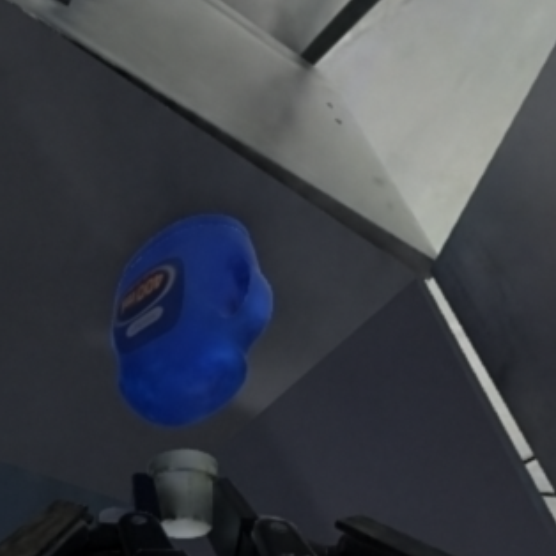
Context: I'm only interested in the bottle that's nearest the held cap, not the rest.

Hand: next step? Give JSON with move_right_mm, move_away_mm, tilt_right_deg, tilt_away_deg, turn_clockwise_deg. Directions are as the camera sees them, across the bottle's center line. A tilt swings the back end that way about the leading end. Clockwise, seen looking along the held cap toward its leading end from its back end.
{"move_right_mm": 2.3, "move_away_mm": 0.3, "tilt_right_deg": 0, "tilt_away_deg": -8, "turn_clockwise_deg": 0}
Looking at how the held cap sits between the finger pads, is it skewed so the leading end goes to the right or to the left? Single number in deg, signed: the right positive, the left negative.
1
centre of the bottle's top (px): (186, 410)
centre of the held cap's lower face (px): (181, 466)
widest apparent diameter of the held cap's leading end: 70 px
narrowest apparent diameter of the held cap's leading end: 33 px
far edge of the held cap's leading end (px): (181, 481)
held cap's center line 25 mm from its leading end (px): (183, 529)
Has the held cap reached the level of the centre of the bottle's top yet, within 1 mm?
no
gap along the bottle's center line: 28 mm
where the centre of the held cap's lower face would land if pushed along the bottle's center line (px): (180, 410)
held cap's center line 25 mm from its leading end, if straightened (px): (182, 525)
